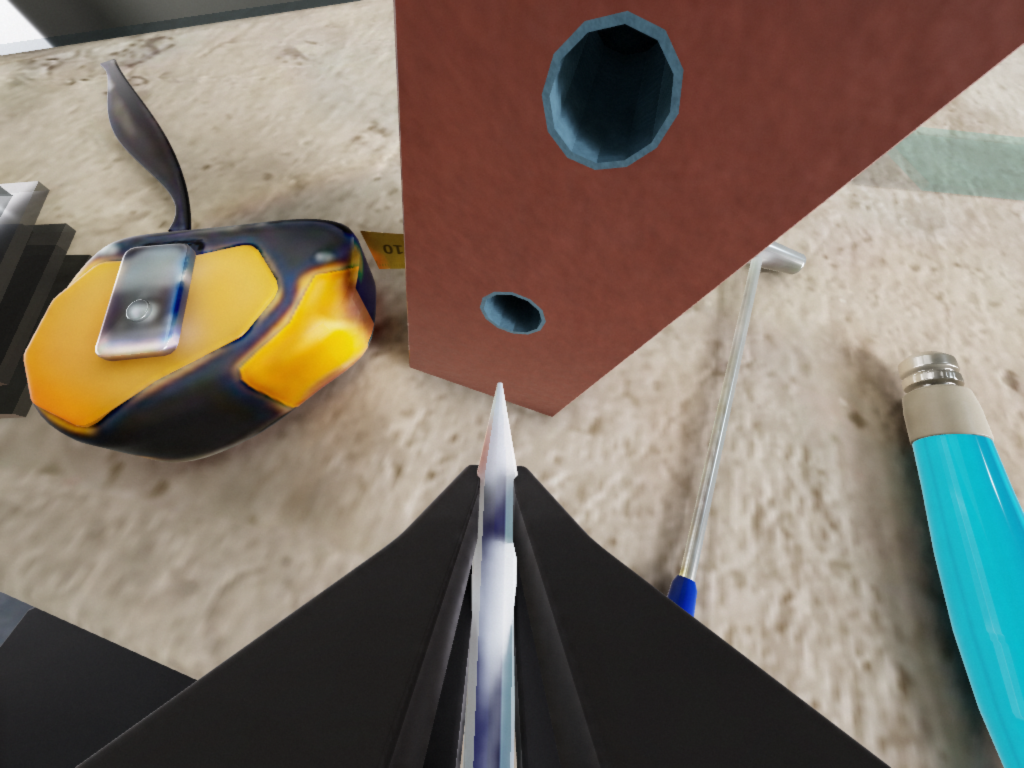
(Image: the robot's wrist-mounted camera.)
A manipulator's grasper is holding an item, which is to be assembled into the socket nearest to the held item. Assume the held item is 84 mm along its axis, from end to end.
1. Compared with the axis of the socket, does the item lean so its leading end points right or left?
left
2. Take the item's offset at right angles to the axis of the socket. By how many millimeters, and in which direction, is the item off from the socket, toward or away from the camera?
1.4 mm away from the camera
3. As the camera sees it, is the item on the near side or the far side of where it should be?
the far side
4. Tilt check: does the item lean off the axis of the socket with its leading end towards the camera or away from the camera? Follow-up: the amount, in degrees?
5 deg towards
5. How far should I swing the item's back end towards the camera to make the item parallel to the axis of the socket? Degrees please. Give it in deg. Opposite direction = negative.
5
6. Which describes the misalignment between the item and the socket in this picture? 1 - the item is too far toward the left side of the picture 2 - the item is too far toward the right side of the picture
2
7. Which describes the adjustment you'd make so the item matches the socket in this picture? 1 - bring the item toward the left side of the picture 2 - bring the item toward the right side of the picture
1
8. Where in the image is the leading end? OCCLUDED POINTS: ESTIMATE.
(499, 383)
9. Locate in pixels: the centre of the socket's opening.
(512, 314)
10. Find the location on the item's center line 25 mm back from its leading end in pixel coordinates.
(495, 517)
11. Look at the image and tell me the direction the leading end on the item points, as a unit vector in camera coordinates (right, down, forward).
[0.02, -0.95, 0.31]
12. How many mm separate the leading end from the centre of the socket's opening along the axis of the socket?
15.4 mm
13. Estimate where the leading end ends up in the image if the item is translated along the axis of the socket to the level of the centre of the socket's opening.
(519, 320)
